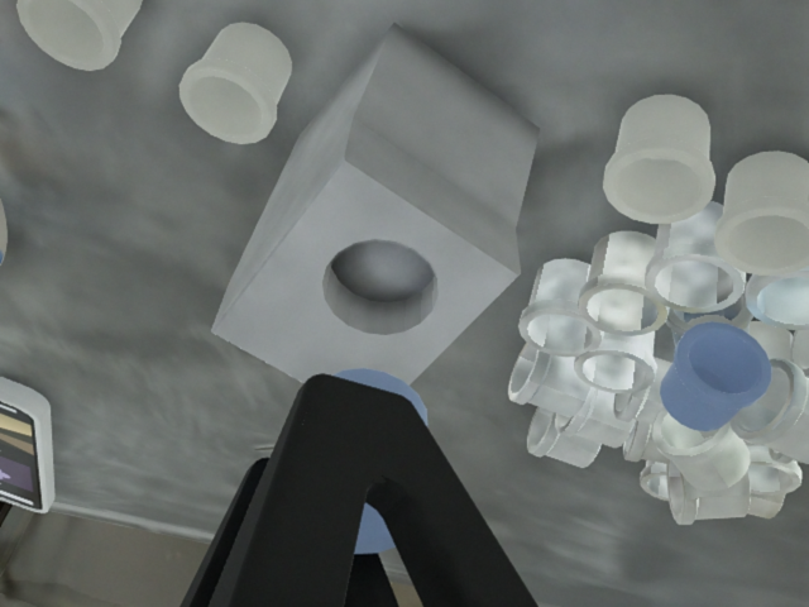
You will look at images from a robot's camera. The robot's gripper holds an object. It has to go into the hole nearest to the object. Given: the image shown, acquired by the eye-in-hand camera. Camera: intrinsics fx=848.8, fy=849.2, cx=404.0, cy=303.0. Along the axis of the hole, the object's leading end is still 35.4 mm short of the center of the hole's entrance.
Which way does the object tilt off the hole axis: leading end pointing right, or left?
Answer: right
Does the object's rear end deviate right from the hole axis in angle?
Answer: no
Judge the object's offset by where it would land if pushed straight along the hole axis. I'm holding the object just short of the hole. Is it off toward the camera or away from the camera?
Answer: It's off toward the camera.
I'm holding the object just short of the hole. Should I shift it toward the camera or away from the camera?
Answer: I should shift it away from the camera.
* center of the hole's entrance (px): (380, 289)
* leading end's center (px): (369, 412)
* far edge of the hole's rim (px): (375, 334)
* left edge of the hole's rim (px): (322, 282)
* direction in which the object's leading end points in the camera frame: [0.15, -0.57, 0.81]
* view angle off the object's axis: 44 deg
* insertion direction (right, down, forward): [0.04, -0.59, 0.81]
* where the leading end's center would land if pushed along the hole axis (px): (385, 272)
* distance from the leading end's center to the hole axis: 4 mm
